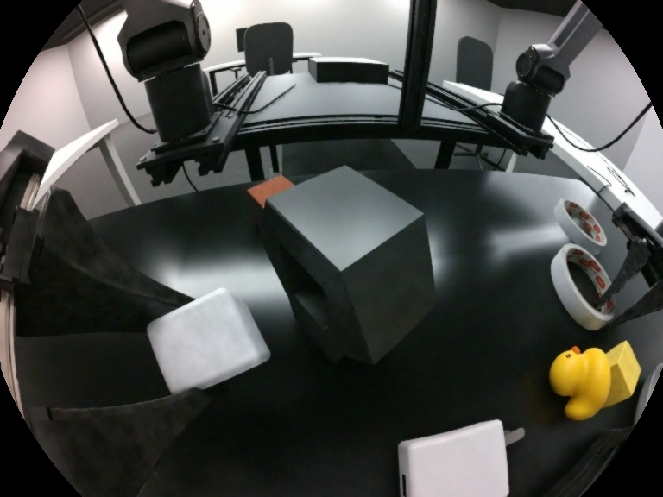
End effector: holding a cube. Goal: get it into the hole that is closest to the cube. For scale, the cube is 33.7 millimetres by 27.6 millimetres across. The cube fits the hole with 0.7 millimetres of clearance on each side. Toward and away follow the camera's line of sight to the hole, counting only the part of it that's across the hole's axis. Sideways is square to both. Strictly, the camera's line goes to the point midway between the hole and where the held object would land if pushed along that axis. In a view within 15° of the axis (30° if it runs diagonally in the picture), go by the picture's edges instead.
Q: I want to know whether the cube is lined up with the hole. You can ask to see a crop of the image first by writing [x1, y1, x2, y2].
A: [130, 180, 360, 410]
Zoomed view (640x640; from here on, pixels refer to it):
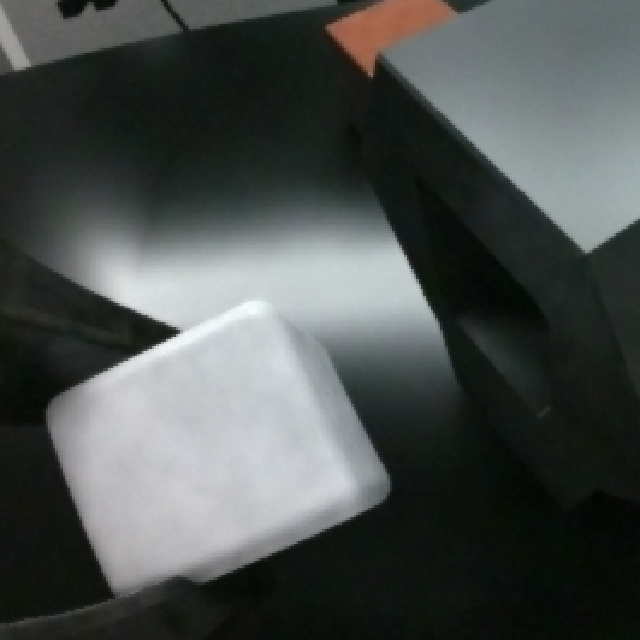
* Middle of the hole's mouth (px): (485, 309)
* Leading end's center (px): (339, 406)
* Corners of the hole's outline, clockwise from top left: (411, 165), (549, 314), (550, 431), (444, 306)
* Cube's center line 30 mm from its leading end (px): (156, 492)
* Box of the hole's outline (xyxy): [411, 165, 550, 431]
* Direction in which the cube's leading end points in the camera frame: [0.86, -0.42, 0.30]
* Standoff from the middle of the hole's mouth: 24 mm
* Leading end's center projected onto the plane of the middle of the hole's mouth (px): (486, 312)
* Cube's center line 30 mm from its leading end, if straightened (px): (159, 517)
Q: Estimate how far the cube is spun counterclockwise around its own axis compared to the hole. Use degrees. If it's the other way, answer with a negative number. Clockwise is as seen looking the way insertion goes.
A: -20
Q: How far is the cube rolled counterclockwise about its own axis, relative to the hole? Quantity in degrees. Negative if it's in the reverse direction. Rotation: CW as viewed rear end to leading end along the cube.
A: -20
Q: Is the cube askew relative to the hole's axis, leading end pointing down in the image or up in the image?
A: Down
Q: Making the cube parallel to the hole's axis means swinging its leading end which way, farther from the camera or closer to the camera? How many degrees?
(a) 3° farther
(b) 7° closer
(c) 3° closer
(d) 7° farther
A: d
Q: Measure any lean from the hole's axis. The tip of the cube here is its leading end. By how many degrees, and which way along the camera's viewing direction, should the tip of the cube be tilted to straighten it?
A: 7° away from the camera
